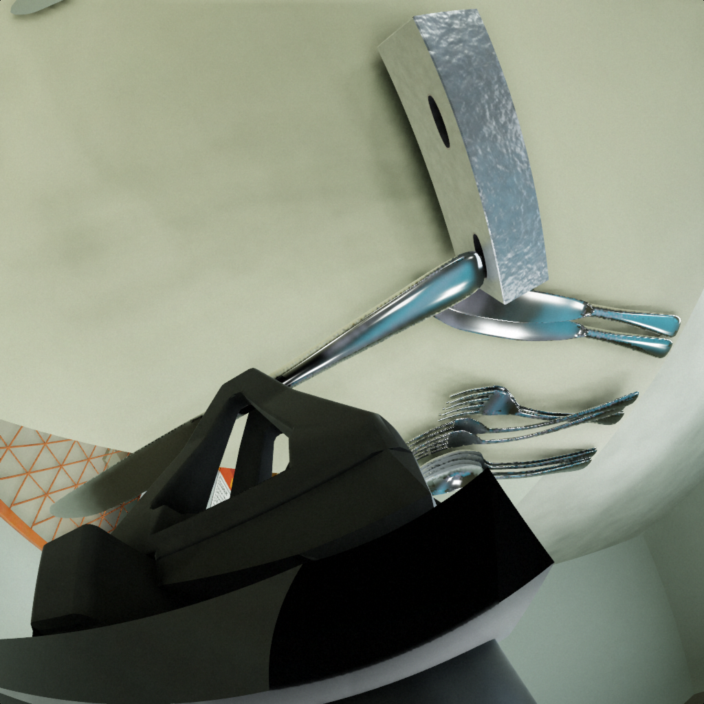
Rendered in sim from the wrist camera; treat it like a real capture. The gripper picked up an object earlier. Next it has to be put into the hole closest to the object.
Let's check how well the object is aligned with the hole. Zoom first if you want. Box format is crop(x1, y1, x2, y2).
crop(340, 180, 520, 360)
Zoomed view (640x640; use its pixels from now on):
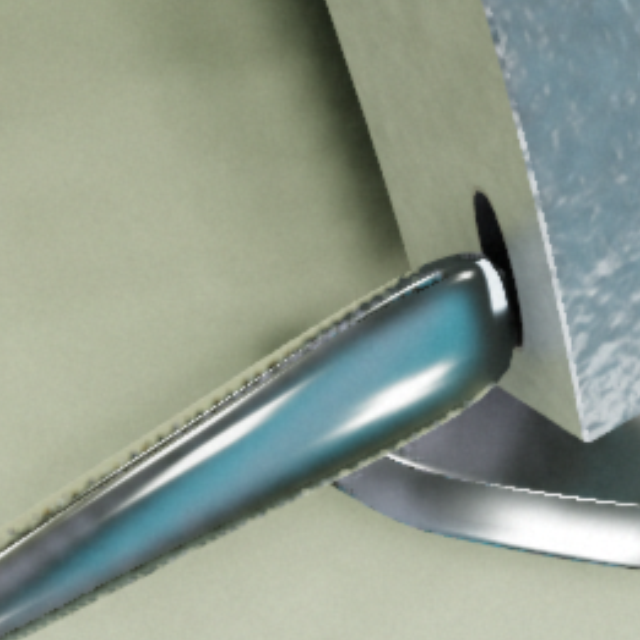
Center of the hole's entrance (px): (499, 271)
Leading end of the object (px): (507, 304)
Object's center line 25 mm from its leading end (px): (330, 403)
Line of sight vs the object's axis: 58.9 degrees

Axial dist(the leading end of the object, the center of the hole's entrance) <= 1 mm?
Yes
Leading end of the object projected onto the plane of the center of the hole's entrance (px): (508, 303)
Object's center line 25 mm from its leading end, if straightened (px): (320, 400)

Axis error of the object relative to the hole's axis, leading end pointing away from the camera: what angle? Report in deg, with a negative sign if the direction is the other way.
5.3

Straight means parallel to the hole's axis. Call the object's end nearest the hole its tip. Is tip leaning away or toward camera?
away

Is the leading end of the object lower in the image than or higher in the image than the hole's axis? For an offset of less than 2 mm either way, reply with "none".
Lower

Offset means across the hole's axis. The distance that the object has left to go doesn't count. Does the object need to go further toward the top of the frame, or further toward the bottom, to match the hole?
Further toward the top

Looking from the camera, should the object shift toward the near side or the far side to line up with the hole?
Near side

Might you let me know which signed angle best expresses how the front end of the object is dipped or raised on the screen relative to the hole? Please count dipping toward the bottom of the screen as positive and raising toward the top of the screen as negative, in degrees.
-1.8°
